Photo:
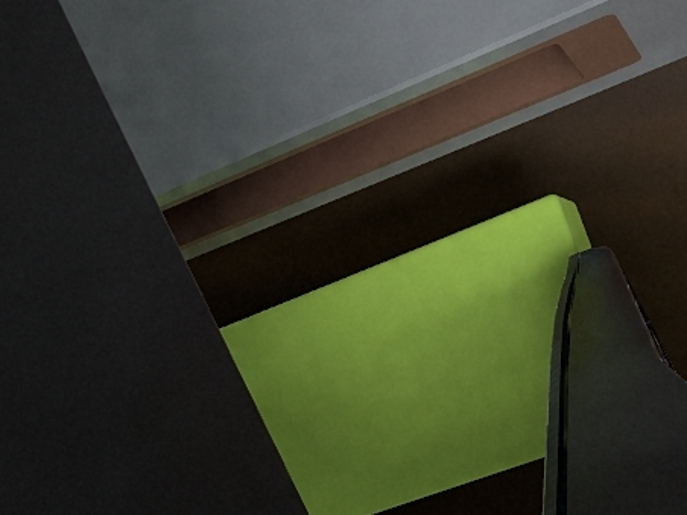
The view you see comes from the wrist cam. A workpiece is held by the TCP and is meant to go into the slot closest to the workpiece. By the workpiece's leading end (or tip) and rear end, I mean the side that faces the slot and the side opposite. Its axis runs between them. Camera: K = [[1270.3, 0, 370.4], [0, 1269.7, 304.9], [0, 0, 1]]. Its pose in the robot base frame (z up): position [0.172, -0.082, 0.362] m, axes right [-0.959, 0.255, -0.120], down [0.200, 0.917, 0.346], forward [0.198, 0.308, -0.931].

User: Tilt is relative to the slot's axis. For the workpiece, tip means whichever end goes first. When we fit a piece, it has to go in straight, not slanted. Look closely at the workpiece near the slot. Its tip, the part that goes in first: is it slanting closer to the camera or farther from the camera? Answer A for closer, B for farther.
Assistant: A
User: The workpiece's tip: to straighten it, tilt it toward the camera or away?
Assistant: Away, by 8°.
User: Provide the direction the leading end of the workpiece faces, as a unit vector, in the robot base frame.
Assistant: [0.15, -0.90, -0.40]
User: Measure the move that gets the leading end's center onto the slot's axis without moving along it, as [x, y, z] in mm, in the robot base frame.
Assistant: [-4.6, -7.1, 10.3]
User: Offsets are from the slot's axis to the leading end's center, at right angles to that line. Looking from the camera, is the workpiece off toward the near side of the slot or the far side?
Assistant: Far side
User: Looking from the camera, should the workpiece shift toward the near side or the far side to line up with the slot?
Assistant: Near side
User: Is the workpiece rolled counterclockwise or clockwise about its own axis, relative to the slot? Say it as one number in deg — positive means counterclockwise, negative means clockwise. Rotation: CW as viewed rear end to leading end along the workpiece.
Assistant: 0
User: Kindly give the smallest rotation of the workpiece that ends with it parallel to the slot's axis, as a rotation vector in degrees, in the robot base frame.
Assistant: [9, 2, -2]
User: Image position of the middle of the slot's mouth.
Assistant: (339, 158)
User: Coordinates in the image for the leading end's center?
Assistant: (352, 281)
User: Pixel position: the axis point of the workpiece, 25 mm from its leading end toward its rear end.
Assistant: (420, 477)
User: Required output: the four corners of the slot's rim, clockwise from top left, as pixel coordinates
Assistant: (106, 234), (557, 42), (585, 78), (162, 253)
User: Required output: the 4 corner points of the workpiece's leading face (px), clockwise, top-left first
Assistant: (141, 359), (554, 191), (574, 199), (184, 356)
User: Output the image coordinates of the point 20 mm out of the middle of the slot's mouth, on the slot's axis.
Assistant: (384, 322)
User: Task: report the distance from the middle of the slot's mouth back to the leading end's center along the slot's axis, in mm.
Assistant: 10.7 mm
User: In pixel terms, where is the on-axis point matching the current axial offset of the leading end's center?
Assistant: (362, 244)
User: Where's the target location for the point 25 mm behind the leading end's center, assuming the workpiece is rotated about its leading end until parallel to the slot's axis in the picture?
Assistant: (405, 480)
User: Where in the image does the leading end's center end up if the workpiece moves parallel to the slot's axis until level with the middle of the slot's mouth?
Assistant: (331, 201)
